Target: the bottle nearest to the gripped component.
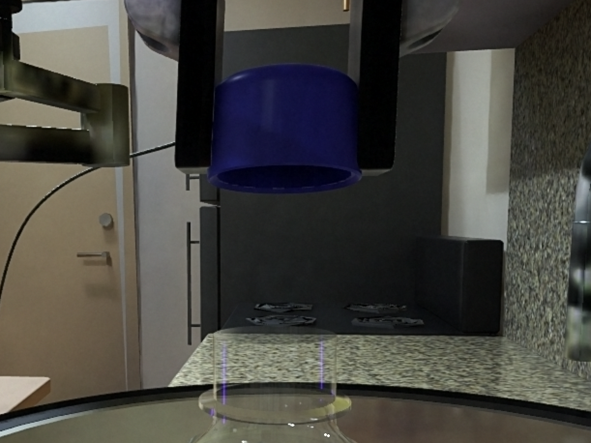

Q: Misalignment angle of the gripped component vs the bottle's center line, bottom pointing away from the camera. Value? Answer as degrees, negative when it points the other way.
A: -8
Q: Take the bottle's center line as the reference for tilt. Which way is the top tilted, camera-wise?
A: Away from the camera.
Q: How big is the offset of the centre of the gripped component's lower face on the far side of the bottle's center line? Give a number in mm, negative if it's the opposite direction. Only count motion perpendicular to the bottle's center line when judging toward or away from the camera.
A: 2.0
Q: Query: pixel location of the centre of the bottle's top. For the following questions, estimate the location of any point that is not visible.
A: [274, 334]
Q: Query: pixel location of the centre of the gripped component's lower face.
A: [283, 180]
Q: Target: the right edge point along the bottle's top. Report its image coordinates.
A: [337, 334]
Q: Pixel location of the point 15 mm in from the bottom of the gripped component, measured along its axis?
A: [284, 108]
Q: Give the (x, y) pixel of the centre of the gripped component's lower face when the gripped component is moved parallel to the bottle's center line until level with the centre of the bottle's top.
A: [282, 332]
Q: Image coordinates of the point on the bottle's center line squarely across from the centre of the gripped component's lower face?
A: [274, 180]
